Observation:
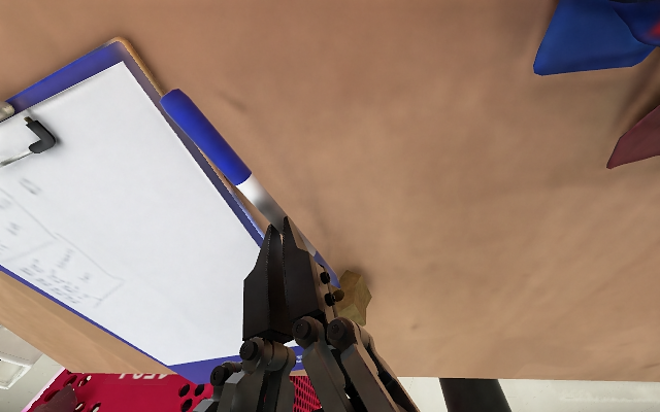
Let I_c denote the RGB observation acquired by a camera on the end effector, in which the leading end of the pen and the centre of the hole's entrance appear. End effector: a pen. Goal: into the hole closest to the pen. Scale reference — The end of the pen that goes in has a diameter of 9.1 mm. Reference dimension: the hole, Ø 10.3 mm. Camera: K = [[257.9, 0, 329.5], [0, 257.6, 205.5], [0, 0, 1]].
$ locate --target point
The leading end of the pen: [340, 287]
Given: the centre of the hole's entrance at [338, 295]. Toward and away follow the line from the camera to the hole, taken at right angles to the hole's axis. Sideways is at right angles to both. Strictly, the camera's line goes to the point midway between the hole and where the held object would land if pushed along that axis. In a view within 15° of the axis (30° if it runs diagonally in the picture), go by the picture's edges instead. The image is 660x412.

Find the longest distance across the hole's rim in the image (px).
14

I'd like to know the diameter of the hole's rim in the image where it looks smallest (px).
11

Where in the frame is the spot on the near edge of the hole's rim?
[340, 300]

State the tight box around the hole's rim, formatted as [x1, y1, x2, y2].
[331, 289, 344, 301]

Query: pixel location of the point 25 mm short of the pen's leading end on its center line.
[325, 271]

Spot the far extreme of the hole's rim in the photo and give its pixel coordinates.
[335, 290]

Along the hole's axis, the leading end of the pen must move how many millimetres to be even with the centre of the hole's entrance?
6 mm

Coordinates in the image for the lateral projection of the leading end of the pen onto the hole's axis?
[335, 291]

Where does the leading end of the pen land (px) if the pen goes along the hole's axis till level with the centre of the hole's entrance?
[342, 292]

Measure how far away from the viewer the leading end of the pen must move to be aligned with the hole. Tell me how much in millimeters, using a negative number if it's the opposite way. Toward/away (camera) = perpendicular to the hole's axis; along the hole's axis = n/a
0

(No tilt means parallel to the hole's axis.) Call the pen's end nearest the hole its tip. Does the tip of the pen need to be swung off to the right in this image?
No.

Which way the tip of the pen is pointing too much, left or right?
It points too much to the right.

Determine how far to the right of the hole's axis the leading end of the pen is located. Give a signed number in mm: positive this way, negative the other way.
+4

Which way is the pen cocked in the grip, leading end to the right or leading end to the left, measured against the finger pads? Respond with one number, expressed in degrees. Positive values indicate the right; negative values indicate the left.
0

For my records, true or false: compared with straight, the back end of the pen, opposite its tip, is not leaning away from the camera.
True
